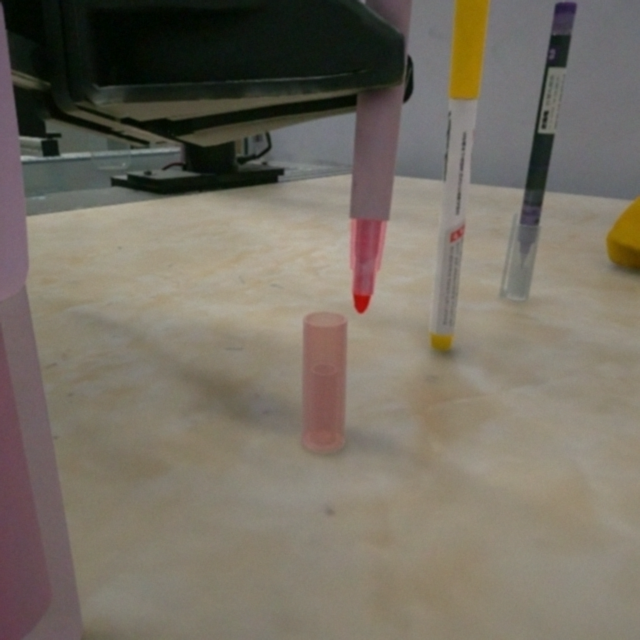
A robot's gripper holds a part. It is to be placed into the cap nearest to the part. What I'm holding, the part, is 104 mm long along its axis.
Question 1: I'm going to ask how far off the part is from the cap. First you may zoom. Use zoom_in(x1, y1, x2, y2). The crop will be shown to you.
zoom_in(270, 190, 430, 350)
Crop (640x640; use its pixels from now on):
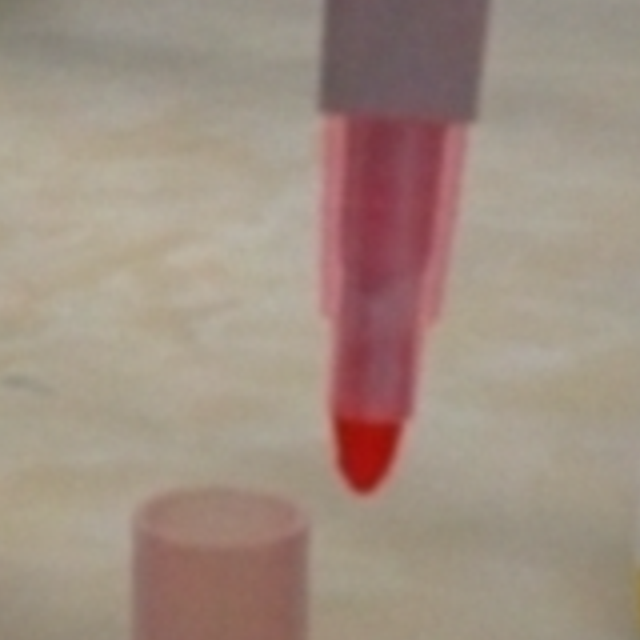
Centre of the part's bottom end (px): (362, 495)
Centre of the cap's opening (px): (221, 514)
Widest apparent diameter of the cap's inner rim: 151 px
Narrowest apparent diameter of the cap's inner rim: 53 px
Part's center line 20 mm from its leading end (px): (387, 210)
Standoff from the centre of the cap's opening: 1.9 mm
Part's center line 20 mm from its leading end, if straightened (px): (373, 216)
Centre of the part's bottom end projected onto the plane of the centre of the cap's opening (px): (361, 520)
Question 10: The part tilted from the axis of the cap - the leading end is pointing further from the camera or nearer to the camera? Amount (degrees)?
12 degrees nearer
